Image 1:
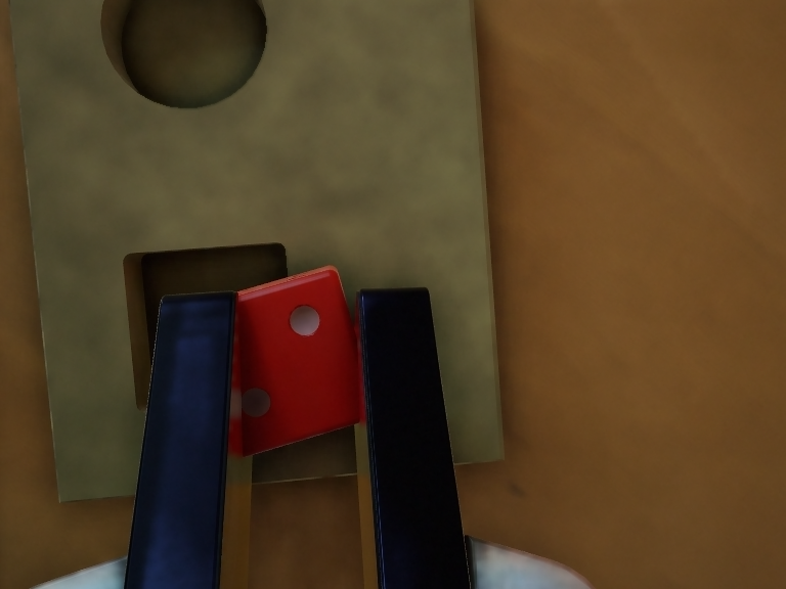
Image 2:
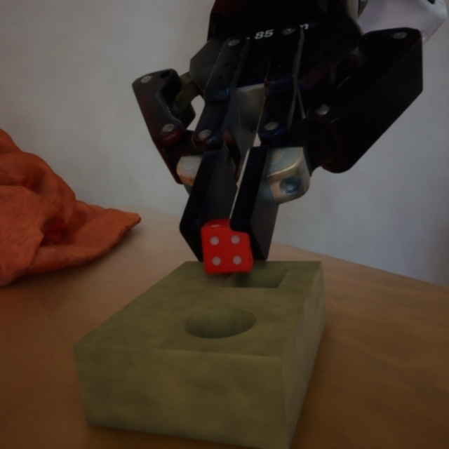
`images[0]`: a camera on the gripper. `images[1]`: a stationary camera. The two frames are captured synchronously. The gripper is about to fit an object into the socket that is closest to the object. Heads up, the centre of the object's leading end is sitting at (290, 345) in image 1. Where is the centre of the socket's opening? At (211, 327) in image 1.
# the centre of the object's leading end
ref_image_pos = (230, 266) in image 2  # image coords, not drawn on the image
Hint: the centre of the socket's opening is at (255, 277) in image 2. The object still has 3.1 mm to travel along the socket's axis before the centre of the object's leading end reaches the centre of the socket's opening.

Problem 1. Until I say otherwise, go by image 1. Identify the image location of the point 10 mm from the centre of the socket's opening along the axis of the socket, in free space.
(197, 336)
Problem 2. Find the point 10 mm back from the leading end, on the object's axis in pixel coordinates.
(285, 358)
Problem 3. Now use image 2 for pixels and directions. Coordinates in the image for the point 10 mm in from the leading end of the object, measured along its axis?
(228, 238)
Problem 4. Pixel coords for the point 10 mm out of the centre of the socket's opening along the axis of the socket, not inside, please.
(252, 249)
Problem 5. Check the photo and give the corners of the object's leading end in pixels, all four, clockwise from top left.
(211, 261), (254, 259), (251, 272), (204, 274)
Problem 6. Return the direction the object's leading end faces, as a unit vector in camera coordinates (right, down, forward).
[0.09, 0.98, 0.19]
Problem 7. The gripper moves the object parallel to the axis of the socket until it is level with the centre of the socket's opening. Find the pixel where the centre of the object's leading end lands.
(231, 275)
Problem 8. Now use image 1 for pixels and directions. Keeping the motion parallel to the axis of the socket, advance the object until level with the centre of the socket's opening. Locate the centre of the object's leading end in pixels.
(291, 342)
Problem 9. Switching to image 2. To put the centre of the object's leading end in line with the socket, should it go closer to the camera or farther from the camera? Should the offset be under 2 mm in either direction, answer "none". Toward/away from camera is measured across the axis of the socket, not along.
closer
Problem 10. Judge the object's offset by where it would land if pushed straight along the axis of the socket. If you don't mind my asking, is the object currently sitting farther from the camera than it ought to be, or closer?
farther
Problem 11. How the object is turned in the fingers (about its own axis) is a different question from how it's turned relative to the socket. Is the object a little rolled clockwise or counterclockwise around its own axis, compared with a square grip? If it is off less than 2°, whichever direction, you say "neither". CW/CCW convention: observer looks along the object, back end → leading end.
counterclockwise
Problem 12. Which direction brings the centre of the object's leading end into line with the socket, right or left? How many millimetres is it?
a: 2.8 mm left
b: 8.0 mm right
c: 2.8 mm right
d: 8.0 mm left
b
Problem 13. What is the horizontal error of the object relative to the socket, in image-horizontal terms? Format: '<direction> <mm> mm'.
left 8.0 mm
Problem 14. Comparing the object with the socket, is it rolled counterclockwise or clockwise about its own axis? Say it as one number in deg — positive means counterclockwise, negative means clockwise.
11.8
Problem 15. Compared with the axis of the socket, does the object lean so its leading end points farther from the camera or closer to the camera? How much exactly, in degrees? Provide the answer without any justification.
0.5° closer
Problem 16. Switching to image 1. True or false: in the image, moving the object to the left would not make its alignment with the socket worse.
True
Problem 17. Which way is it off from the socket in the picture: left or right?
Right
